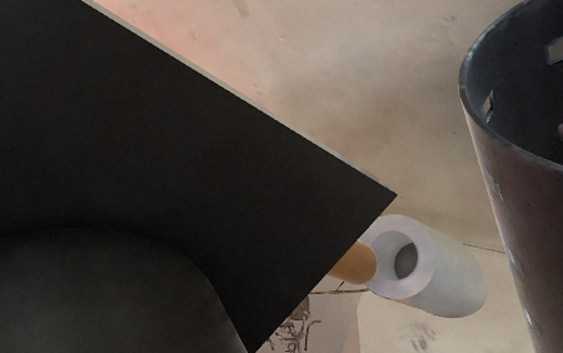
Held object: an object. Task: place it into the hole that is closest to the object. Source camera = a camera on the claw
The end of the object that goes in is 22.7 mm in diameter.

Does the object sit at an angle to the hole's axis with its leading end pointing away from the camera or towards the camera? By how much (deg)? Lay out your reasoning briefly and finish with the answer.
If it were straight, the object would be seen about 32° from end-on
It's seen about 34° from end-on
Its back end leans 34 - 32 = 2° away from the camera, so its leading end points towards the camera
Answer: Towards, 2 deg

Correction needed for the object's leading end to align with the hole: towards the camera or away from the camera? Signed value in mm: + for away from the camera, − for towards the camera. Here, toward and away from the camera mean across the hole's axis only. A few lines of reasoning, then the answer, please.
Leading end at [360, 264], hole at [392, 255]
Gap along the axis ≈ 15.3 mm
Pushed straight in, it lands at [376, 270]
Its miss has a component of 10.2 px away from the camera
Scale that way ≈ 1.89 px/mm
Offset = 10.2 / 1.89 = 5.4 mm
Answer: -5.4

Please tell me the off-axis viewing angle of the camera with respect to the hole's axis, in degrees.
29 deg

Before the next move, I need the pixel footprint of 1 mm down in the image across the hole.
1.9

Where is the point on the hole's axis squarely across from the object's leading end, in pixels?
[376, 249]

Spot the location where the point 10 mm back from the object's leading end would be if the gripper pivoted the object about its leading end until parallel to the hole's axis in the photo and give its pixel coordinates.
[349, 260]
